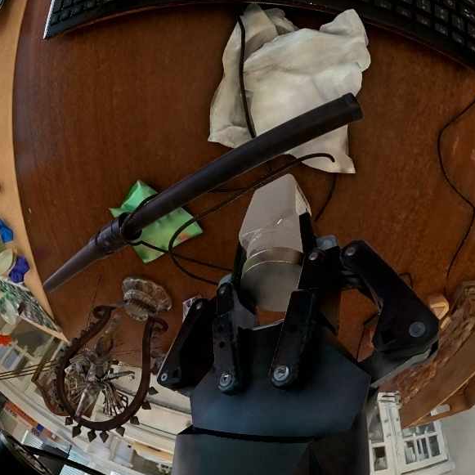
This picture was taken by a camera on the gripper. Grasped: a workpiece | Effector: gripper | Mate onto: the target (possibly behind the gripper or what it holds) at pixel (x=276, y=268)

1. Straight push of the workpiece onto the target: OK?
No. Tilt the workpiece's back end 6° toward the viewer, pivoting on its leading end. Shift the workpiece 2.5 mm to the left and 2.8 mm toward the viewer. Then slide it straight on.
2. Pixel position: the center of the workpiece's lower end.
(279, 275)
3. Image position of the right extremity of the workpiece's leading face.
(318, 278)
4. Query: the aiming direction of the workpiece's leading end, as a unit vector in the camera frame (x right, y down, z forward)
[0.11, -0.59, 0.80]
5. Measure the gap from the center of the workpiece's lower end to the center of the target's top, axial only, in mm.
3.9 mm
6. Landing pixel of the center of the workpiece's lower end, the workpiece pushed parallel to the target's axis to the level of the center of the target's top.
(280, 271)
